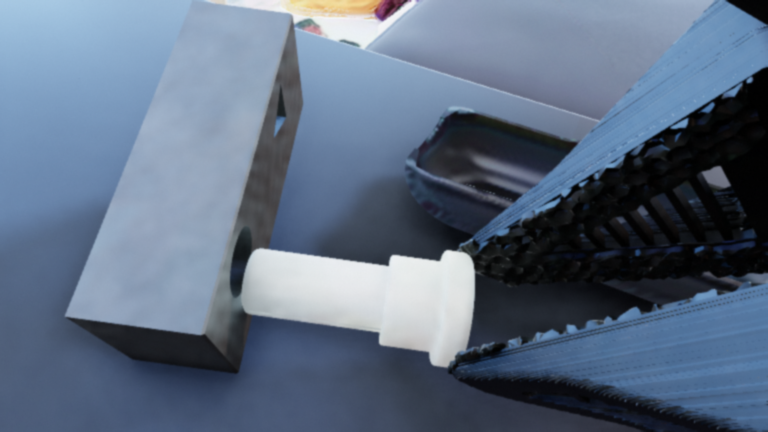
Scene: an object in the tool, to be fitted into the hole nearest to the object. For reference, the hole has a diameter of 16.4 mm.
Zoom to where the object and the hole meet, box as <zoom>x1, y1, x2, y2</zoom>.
<zoom>200, 102, 530, 432</zoom>
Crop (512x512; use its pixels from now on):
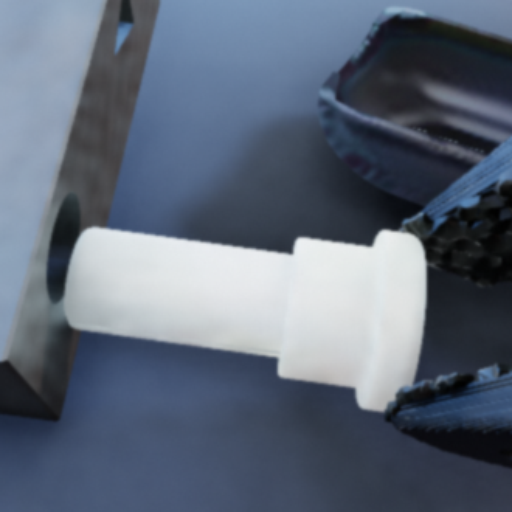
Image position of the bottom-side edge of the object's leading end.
[68, 328]
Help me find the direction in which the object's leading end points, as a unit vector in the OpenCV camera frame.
[-0.99, -0.14, 0.00]
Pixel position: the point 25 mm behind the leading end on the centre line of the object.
[241, 299]
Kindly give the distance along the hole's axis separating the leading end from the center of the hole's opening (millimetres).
2 mm
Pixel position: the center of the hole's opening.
[64, 247]
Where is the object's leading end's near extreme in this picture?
[65, 276]
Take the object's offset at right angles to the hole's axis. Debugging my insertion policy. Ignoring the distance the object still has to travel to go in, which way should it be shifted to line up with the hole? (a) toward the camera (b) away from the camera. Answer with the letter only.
a
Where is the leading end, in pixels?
[77, 276]
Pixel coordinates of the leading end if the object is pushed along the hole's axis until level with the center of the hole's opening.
[66, 275]
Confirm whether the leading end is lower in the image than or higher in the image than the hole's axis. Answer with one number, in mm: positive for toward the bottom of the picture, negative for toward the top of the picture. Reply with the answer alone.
4
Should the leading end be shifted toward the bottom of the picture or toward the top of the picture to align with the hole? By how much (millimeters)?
Up, 4 mm
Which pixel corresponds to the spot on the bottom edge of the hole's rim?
[54, 304]
